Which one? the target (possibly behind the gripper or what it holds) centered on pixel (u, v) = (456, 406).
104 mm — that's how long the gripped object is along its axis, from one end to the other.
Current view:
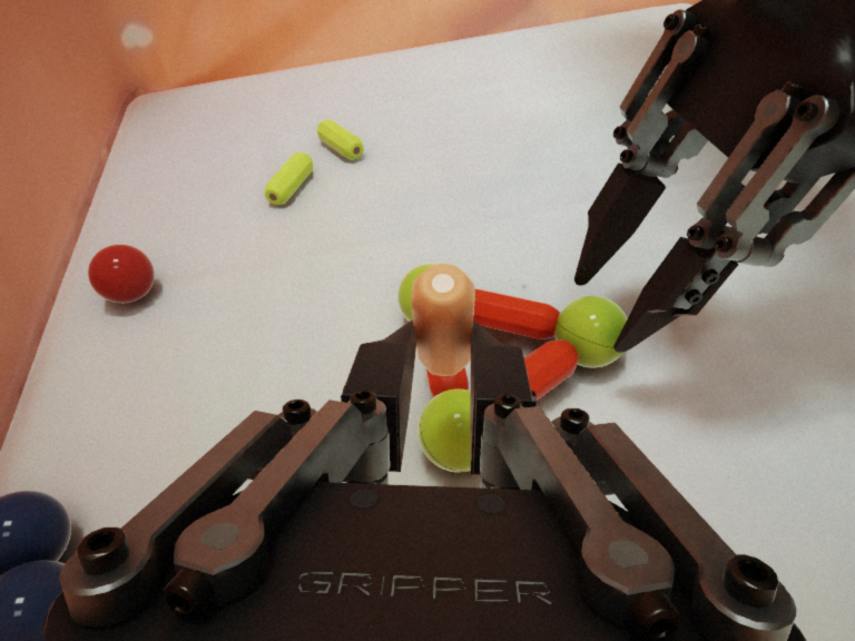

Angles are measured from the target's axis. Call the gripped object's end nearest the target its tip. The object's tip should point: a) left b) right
b
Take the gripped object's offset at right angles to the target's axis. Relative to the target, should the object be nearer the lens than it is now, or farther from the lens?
Nearer
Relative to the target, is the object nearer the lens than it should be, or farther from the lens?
Farther
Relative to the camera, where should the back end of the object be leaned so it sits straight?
Away from the camera
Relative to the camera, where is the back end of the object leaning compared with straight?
Toward the camera
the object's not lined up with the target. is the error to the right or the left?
to the left
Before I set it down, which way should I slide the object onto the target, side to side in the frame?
Right
